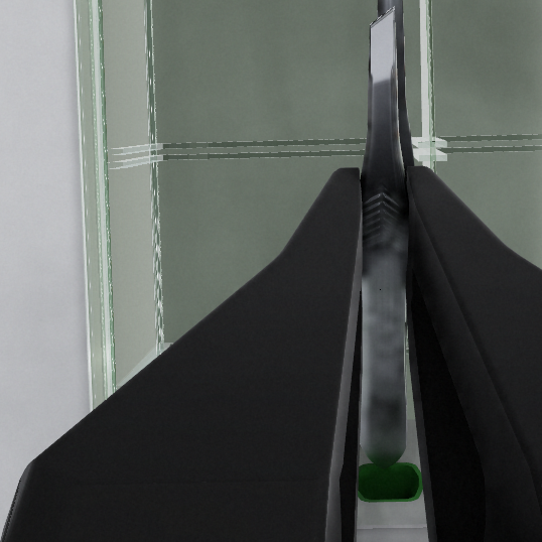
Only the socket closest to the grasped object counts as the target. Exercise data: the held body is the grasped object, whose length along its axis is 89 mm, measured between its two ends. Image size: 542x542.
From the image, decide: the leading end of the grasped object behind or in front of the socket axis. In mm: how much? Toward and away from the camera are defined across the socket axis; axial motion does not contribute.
behind, 2.5 mm
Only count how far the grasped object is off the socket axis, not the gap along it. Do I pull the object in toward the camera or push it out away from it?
Pull it in toward the camera, 2.5 mm.
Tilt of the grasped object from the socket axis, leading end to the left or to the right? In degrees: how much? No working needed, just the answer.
0°
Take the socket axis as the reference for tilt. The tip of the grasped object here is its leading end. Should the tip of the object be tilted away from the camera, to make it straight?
No
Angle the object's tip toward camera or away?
toward
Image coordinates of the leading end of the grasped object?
(383, 464)
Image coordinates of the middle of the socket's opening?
(387, 482)
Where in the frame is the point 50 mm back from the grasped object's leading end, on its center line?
(384, 248)
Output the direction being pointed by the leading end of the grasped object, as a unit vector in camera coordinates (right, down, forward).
[0.01, 0.76, 0.65]
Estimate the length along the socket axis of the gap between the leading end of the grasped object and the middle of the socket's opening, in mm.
1.3 mm
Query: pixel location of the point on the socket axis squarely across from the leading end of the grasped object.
(387, 477)
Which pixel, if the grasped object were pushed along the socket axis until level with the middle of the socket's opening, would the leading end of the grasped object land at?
(382, 469)
